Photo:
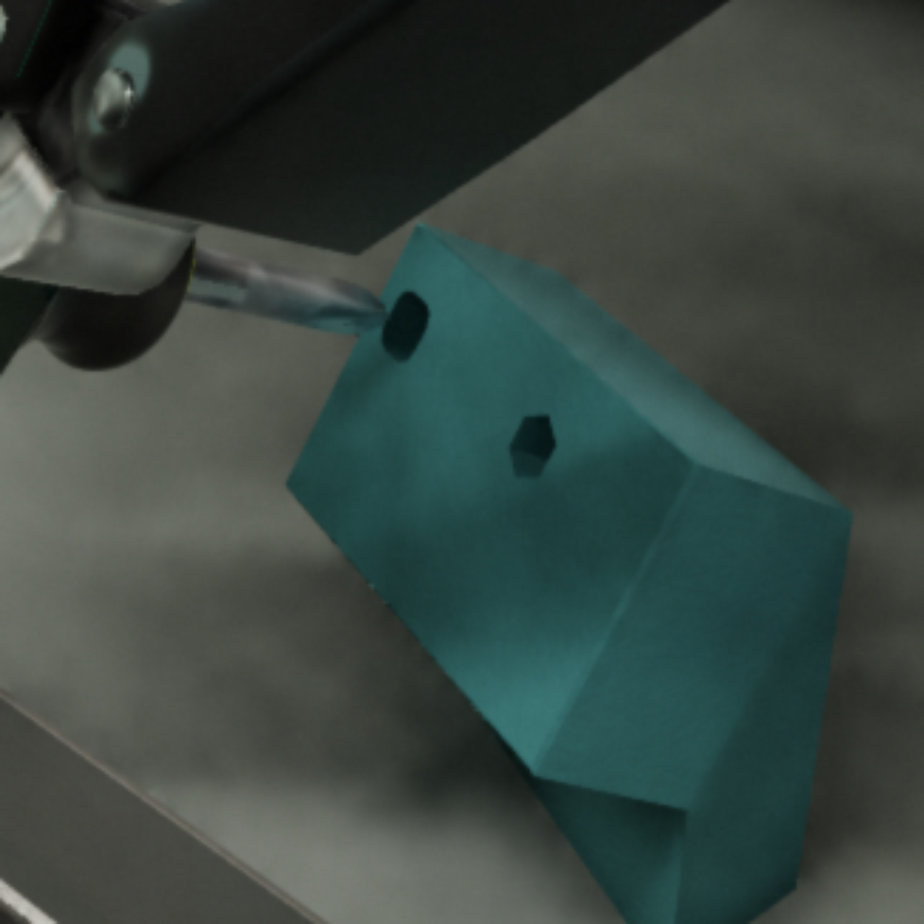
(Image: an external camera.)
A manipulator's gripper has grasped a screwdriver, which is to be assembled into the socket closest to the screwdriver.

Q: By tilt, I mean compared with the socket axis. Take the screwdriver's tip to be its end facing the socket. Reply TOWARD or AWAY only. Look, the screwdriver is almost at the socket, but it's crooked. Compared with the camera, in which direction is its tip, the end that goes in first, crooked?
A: AWAY

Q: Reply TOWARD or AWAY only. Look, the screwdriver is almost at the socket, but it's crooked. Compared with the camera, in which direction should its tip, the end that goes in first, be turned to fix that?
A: TOWARD

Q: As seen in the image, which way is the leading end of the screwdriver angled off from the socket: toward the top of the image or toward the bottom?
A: top

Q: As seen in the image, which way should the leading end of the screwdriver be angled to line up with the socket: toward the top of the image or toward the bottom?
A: bottom

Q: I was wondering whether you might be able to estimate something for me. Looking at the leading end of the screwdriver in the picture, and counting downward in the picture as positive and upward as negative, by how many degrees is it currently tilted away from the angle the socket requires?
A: -4°
